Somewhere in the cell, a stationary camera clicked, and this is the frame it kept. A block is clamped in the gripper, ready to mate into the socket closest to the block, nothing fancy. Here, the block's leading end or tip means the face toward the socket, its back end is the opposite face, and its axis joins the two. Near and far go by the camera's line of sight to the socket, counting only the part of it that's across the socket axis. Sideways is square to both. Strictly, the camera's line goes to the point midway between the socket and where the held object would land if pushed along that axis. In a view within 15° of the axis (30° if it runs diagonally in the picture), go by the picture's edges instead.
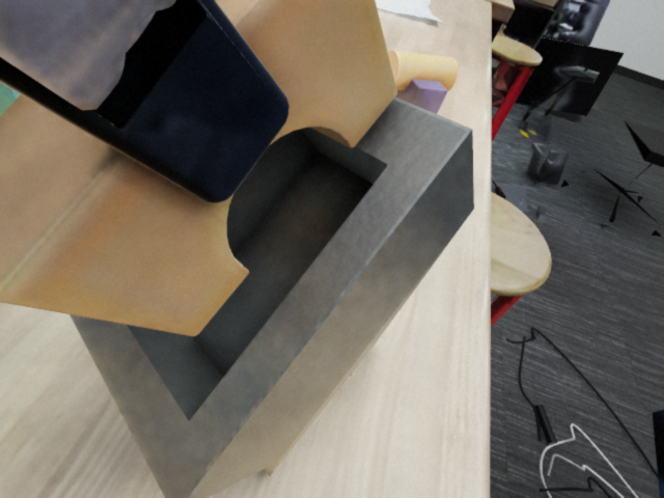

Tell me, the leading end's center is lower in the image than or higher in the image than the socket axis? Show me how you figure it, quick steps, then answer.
Leading end at (254, 179), socket at (241, 248)
Gap along the axis ≈ 4.5 mm
Pushed straight in, it lands at (264, 186)
Its miss has a component of 64.7 px toward the top of the picture
Scale that way ≈ 3.72 px/mm
Offset = 64.7 / 3.72 = 17.4 mm
=> Higher

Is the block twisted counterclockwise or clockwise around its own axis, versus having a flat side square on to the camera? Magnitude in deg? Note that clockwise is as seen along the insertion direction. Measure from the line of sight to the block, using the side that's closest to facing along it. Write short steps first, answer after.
Across its leading end, its midline runs from (159, 291) to (344, 73)
Square to the camera, that would run from (152, 280) to (356, 78)
So it's rolled about 7° counterclockwise
=> Counterclockwise, 7°

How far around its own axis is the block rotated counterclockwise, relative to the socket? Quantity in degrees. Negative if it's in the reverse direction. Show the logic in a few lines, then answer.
Across its leading end, its midline runs from (159, 291) to (344, 73)
Matched to the socket, that would run from (158, 289) to (346, 74)
So it's rolled about 1° counterclockwise
=> 1

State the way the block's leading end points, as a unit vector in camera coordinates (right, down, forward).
[0.34, 0.36, 0.87]

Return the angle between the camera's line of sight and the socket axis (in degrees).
41°
